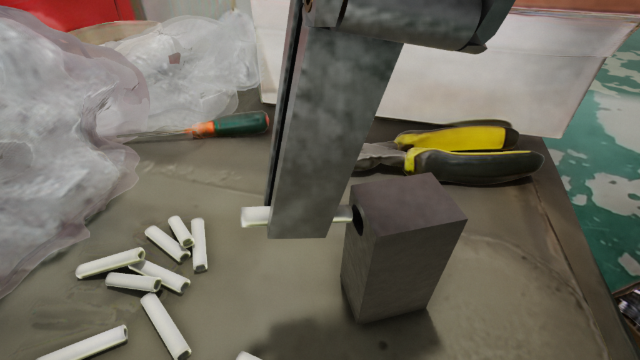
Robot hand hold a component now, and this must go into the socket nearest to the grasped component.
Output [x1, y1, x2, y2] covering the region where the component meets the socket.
[300, 160, 400, 260]
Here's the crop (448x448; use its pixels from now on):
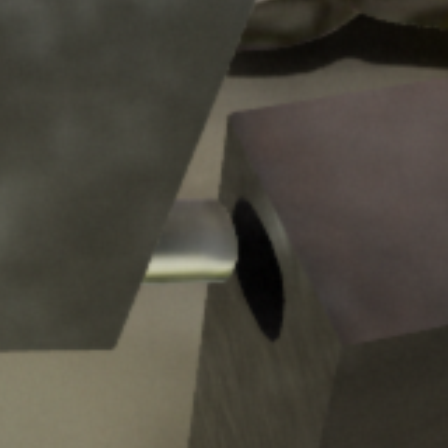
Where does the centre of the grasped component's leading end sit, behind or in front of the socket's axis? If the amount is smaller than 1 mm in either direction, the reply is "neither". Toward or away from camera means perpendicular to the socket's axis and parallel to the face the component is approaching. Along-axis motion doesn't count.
in front
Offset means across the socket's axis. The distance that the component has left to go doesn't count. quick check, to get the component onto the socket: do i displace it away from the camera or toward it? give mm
away from the camera, 3 mm
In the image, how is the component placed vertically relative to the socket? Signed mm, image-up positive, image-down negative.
+3 mm
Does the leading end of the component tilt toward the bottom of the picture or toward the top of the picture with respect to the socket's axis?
down
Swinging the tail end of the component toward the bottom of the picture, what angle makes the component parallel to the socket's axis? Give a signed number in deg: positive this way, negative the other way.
7.6
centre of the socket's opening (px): [256, 268]
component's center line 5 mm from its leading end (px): [171, 241]
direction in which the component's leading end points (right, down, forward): [0.96, -0.01, 0.27]
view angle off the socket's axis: 72.6°
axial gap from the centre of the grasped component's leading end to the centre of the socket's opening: 3 mm
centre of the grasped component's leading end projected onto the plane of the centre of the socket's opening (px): [259, 232]
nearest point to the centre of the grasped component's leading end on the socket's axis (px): [221, 275]
